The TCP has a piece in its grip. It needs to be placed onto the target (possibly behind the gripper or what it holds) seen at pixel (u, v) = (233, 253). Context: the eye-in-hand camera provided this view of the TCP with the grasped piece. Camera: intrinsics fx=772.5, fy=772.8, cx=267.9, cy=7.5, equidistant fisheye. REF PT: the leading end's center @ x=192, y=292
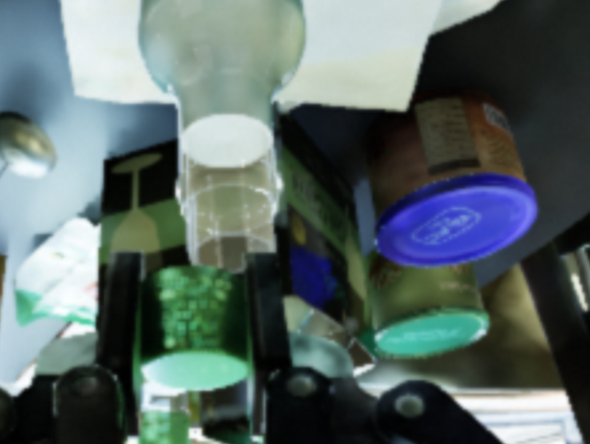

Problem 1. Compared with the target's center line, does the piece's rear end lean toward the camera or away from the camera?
toward

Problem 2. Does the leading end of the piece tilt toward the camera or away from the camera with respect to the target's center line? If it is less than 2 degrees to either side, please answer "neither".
away

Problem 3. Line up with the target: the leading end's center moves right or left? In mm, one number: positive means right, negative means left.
10

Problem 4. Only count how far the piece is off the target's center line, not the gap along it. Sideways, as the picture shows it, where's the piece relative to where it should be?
Too far left

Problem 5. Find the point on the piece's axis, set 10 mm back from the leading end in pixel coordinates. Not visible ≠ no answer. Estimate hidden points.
x=193, y=331

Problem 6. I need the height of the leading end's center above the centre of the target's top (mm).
8

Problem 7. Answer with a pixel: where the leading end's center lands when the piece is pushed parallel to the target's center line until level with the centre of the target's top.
x=191, y=262
